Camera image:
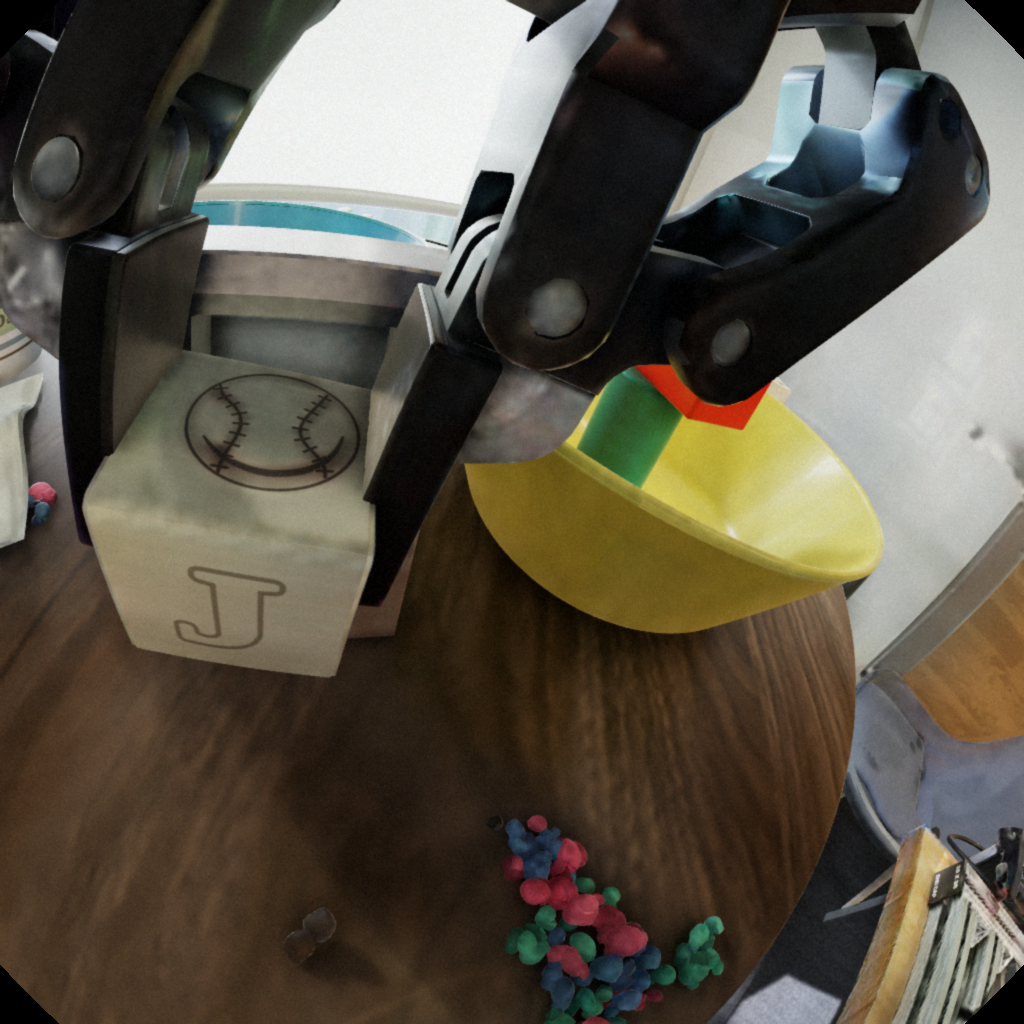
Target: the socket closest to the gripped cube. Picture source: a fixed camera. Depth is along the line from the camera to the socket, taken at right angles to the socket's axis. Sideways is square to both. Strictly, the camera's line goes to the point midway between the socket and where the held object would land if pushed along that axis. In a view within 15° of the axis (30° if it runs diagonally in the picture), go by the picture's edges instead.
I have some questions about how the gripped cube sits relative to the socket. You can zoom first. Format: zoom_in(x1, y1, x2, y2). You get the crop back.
zoom_in(0, 200, 460, 660)
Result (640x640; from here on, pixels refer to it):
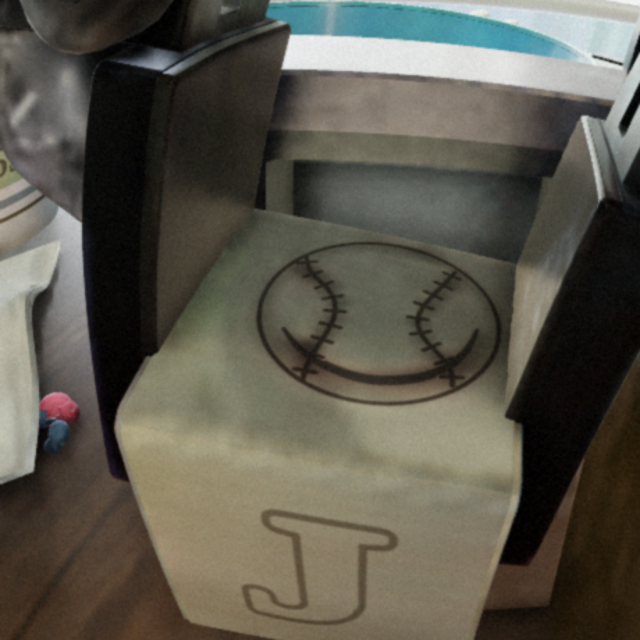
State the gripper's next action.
Tilt the gripped cube's tail end 7° right and 4° closer to the camera, pivoting on its leading end. Twist it 6° counterclockwise, as seen from its tail end. Shift the gripped cube 4 mm right and 3 mm closer to the camera. Then push it straight in.
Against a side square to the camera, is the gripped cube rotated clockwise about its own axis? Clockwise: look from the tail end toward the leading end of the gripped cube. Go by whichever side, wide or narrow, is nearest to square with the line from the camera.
no
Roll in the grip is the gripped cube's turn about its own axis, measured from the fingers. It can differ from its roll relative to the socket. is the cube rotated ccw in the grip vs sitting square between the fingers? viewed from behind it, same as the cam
yes
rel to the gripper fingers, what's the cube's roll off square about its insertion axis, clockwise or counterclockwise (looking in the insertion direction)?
counterclockwise
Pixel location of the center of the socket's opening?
x=405, y=298
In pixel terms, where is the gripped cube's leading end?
x=370, y=343
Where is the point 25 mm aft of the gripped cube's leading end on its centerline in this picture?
x=322, y=529
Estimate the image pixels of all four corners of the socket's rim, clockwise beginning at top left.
x=265, y=159, x=568, y=179, x=522, y=407, x=281, y=404
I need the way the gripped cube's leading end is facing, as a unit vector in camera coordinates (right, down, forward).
[-0.18, -0.72, 0.66]
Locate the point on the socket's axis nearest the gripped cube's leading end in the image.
x=403, y=322
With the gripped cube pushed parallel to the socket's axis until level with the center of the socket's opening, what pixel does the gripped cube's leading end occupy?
x=373, y=318
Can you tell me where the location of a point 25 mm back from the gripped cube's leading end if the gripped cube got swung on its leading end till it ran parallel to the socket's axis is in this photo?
x=356, y=519
